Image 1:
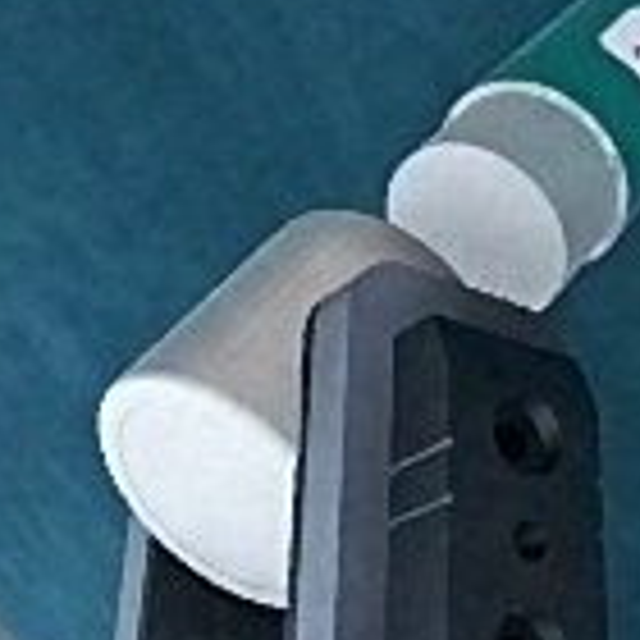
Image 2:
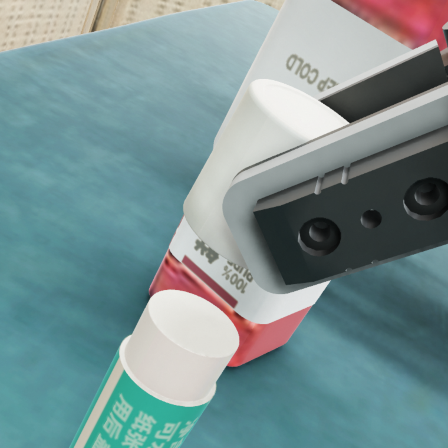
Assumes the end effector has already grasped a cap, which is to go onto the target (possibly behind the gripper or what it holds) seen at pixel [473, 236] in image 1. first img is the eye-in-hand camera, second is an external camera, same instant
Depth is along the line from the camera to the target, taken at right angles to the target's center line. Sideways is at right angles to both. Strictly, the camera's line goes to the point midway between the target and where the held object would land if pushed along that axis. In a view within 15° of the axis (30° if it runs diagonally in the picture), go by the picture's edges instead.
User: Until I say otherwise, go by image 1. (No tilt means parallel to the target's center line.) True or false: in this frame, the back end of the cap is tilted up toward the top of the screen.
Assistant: False
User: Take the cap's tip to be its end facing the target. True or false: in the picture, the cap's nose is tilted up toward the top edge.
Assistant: True
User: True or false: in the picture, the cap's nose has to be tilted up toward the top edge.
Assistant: False
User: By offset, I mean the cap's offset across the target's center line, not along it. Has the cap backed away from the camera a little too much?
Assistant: No
